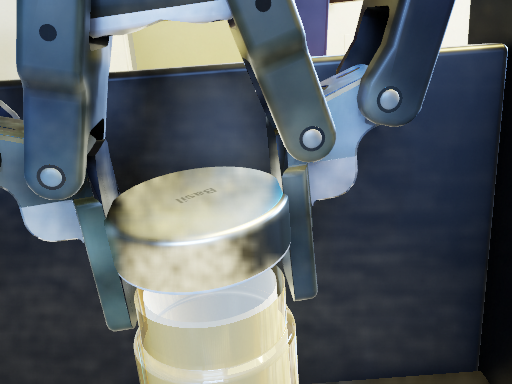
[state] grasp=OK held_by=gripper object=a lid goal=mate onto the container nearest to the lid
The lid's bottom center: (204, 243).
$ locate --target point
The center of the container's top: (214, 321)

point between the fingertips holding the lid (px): (216, 300)
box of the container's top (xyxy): [135, 283, 291, 374]
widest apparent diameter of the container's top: 159 px
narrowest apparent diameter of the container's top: 90 px
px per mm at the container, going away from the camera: 2.1
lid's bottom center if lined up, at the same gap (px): (205, 242)
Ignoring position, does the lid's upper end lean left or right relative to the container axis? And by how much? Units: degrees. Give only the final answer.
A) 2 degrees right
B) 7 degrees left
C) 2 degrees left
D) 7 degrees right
C
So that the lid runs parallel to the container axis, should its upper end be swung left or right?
right
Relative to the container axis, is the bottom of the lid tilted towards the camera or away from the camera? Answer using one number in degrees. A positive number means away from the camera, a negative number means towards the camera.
4
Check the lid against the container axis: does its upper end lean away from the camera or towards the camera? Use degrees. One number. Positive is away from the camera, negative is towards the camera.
-4
